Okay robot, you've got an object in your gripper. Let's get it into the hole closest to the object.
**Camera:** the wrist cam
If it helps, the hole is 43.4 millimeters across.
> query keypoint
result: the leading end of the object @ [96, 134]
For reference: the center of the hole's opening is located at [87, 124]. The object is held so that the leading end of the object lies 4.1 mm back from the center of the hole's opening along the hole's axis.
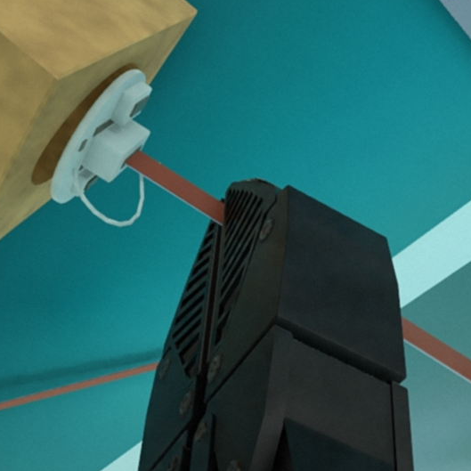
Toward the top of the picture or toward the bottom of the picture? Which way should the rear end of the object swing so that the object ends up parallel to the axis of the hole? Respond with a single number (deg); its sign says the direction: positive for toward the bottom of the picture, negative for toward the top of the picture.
7

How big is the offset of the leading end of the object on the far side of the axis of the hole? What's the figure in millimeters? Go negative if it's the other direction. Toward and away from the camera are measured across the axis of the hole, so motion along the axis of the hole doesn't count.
-2.2

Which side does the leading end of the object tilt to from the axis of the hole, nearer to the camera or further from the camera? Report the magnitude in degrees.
further, 3°

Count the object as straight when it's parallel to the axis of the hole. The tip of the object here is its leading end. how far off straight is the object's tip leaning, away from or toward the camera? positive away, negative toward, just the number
+3°

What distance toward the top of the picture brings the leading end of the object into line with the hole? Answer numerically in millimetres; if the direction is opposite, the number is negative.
0.4
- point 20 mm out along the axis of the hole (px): [143, 170]
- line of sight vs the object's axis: 77°
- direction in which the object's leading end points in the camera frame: [-0.84, -0.54, -0.03]
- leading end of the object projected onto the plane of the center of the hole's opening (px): [84, 124]
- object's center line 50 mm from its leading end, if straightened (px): [236, 249]
